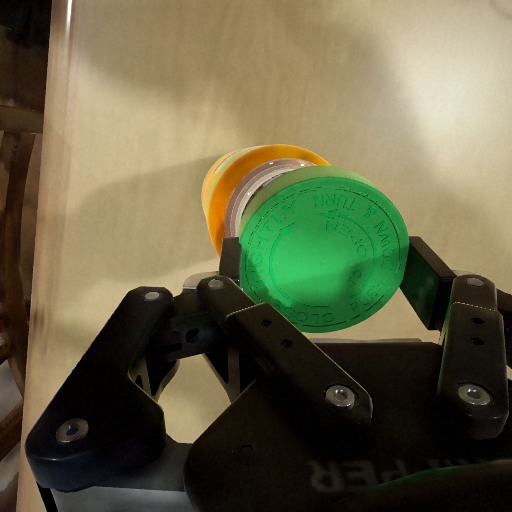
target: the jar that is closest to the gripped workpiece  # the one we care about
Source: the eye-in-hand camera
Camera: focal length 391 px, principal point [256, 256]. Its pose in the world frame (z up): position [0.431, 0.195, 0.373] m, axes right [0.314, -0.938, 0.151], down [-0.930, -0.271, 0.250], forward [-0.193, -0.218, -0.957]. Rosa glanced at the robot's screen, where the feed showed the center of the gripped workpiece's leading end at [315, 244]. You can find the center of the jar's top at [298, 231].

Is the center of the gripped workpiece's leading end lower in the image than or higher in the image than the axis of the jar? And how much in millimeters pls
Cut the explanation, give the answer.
lower, 0.1 mm
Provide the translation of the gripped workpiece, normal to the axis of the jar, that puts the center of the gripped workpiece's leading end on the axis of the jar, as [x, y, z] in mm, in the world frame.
[0.1, 0.0, 0.0]
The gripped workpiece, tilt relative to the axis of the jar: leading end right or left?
right
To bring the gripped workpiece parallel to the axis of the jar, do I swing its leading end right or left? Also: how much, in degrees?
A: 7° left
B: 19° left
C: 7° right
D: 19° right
A
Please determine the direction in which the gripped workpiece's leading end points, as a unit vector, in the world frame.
[0.21, -0.06, -0.98]
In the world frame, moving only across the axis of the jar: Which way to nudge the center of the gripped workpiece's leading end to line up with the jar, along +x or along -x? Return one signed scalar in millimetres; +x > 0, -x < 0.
+0.1
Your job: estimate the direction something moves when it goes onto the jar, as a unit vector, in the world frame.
[0.00, 0.00, -1.00]
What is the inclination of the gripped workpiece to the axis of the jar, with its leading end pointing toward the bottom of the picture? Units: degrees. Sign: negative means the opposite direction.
-10
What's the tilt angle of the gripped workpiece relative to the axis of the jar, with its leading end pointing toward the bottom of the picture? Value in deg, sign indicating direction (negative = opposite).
-10
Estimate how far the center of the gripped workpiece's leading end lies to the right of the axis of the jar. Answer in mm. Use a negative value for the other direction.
-0.1
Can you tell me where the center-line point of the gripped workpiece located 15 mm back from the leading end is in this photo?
[321, 259]
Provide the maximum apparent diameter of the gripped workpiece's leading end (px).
160 px
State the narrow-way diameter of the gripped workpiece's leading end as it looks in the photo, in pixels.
143 px
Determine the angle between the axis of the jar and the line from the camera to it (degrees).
18°
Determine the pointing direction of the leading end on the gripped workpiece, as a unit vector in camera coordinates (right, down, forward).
[-0.02, -0.42, 0.91]
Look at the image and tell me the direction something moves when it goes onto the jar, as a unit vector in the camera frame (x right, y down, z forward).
[-0.15, -0.25, 0.96]
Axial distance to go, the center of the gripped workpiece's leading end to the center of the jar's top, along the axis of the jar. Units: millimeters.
30.1 mm
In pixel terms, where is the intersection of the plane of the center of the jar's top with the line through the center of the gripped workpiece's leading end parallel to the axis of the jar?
[298, 231]
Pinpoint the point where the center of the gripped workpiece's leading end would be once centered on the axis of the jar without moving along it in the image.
[315, 244]
